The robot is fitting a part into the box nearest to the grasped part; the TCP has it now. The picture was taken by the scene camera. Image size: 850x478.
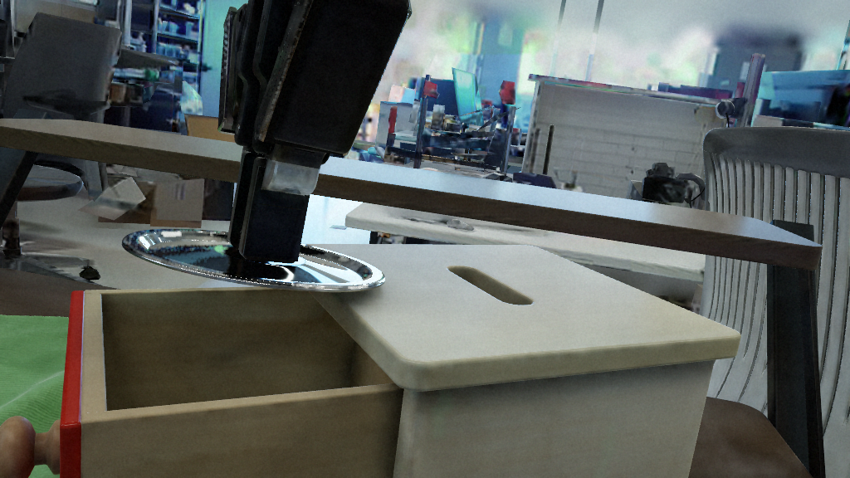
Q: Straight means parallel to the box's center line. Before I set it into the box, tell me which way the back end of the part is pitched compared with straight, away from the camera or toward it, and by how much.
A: Away from the camera by 5°
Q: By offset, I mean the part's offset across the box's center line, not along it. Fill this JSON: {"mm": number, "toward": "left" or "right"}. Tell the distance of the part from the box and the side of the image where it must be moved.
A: {"mm": 5.7, "toward": "right"}
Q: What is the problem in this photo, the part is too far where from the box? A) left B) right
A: A
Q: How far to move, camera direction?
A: 14.3 mm toward the camera.
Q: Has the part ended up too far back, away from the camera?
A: Yes
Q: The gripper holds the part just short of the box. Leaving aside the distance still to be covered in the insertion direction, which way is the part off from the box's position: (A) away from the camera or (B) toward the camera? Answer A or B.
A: A
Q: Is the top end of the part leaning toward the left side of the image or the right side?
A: Right side
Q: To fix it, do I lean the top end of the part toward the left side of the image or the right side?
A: Left side
